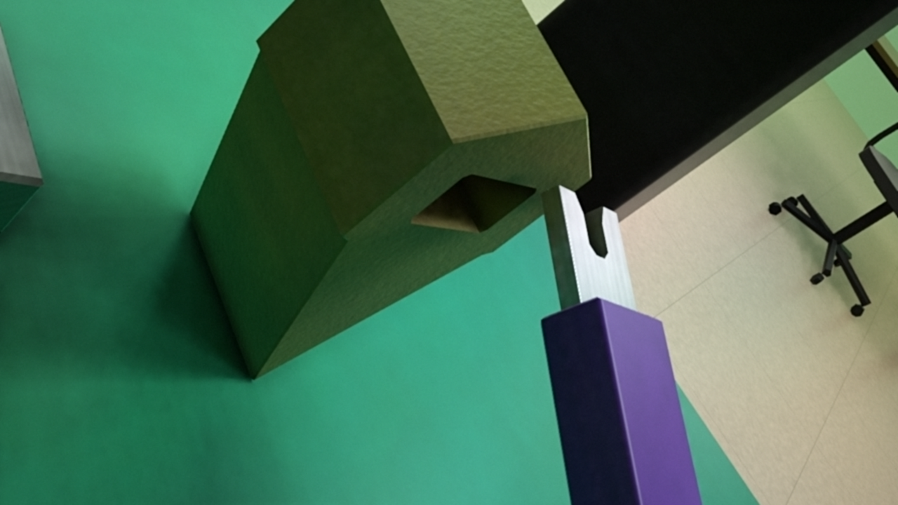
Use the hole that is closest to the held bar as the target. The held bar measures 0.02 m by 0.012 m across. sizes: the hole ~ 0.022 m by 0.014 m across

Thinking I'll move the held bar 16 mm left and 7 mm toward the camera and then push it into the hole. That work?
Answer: No. Tilt the held bar's rear end 16 degrees right and 5 degrees away from the camera, pivoting on its leading end. Then make that move, and slide it straight in.

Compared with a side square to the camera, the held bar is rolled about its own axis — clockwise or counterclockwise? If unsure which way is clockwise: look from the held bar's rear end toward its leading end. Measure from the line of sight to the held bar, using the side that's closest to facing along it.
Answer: Counterclockwise
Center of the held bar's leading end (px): (579, 202)
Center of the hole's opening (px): (475, 205)
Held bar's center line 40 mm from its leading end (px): (623, 431)
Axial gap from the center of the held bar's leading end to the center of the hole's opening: 6 mm
